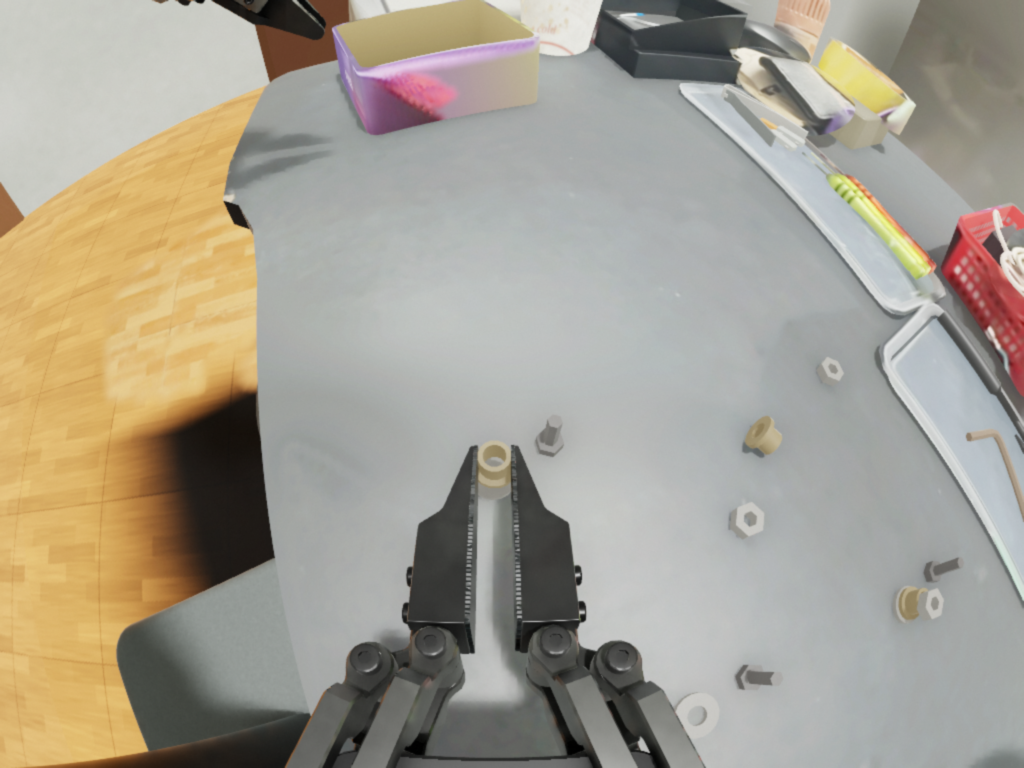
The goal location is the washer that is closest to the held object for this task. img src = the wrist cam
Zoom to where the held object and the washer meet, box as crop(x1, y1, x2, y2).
crop(430, 450, 540, 560)
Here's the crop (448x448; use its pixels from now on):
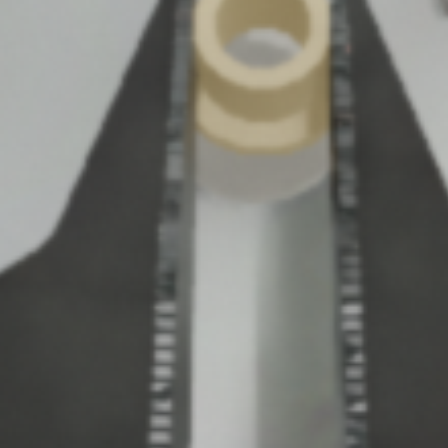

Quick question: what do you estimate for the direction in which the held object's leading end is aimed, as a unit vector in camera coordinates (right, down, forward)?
[-0.03, 0.53, 0.85]

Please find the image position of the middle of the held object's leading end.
(263, 70)

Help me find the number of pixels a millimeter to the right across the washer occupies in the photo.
12.1

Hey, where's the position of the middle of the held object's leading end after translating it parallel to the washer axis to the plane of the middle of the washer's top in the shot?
(263, 130)

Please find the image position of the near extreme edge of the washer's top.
(256, 197)

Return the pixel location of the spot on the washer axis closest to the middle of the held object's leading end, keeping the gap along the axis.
(255, 43)

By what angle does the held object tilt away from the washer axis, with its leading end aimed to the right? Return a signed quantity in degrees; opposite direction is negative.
0

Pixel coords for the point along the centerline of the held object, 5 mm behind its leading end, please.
(262, 45)

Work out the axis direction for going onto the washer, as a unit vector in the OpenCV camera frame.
[-0.03, 0.50, 0.86]

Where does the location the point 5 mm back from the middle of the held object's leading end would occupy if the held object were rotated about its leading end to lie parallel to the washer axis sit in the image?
(263, 47)

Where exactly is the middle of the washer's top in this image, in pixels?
(255, 104)

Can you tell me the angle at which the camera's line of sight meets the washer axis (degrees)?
19 degrees

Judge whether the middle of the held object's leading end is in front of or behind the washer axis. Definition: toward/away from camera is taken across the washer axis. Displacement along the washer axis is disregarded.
in front

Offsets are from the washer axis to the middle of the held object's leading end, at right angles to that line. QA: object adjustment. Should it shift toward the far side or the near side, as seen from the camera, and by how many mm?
Far side, 2.2 mm
